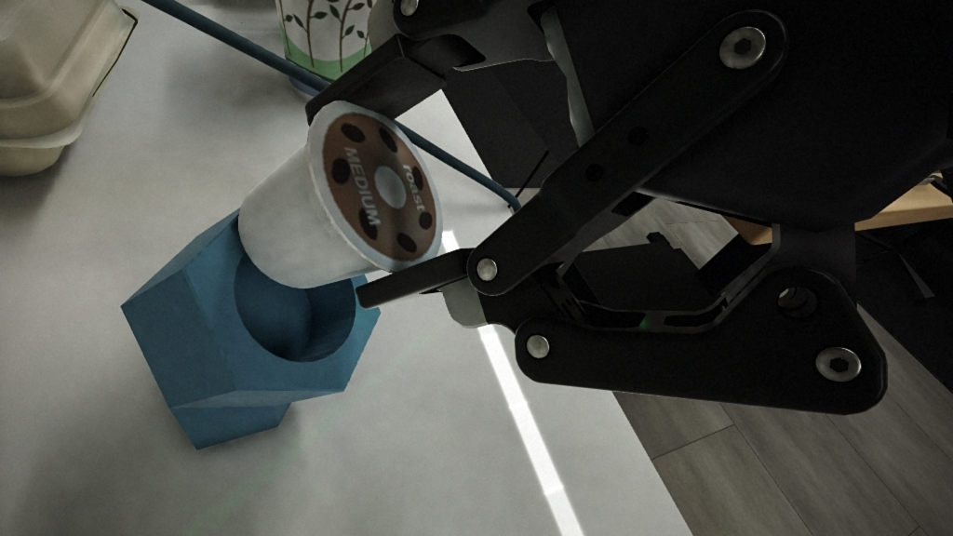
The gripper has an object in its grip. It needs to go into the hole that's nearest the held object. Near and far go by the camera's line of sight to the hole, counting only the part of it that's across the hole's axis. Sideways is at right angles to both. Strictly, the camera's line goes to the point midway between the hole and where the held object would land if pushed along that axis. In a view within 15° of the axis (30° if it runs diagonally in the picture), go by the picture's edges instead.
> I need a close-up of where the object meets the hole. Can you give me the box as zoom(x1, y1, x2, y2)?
zoom(80, 30, 440, 390)
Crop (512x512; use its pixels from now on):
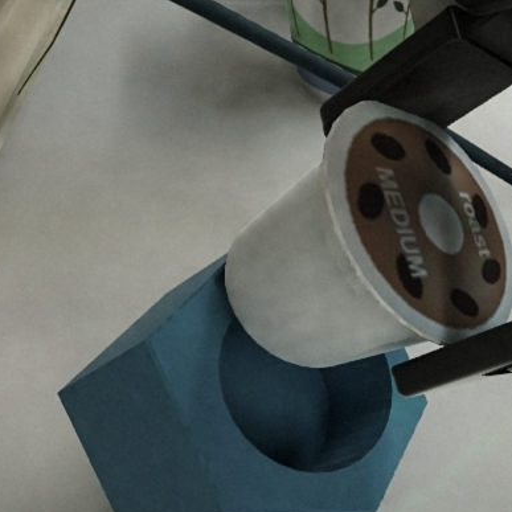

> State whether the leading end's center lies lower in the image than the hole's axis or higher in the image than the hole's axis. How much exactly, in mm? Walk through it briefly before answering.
Leading end at (301, 293), hole at (317, 377)
Gap along the axis ≈ 2.6 mm
Pushed straight in, it lands at (294, 297)
Its miss has a component of 81.9 px up in the image
Scale that way ≈ 4.31 px/mm
Offset = 81.9 / 4.31 = 19.0 mm
Answer: Higher, 19.0 mm

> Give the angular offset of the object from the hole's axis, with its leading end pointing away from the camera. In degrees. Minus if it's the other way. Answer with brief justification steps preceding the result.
If it were straight, the object would be seen about 40° from end-on
It's seen about 41° from end-on
Its rear end leans 41 - 40 = 1° away from the camera, so its leading end points towards the camera
Answer: -1

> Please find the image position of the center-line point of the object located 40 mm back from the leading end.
(423, 231)

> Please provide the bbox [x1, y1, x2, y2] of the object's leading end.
[221, 220, 365, 368]

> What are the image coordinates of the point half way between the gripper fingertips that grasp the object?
(382, 256)
